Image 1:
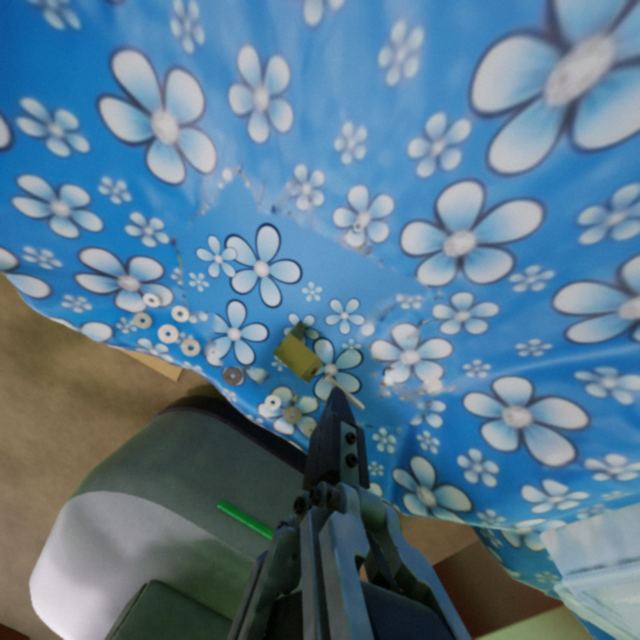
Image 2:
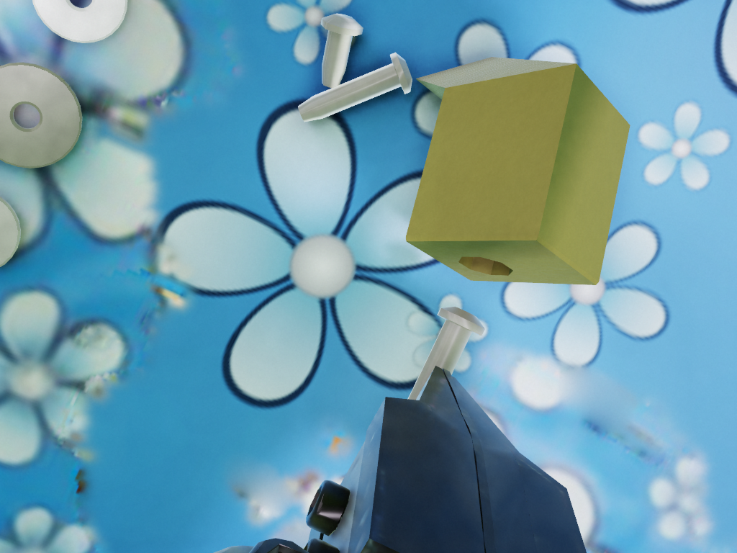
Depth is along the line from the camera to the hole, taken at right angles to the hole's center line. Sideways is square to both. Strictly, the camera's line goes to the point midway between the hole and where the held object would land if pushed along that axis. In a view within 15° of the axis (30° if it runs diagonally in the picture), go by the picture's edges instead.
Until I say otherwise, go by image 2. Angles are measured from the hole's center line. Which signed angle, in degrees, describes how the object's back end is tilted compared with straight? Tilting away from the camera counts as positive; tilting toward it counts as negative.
+10°
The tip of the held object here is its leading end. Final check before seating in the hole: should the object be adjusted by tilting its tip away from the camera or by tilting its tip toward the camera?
It should be adjusted by tilting its tip 10° away from the camera.
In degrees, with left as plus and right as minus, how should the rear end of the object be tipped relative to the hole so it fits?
-12°
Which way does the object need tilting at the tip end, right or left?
Left
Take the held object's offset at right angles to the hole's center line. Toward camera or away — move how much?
3 mm toward the camera.
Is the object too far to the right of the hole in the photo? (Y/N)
N
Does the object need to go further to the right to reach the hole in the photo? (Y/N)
Y
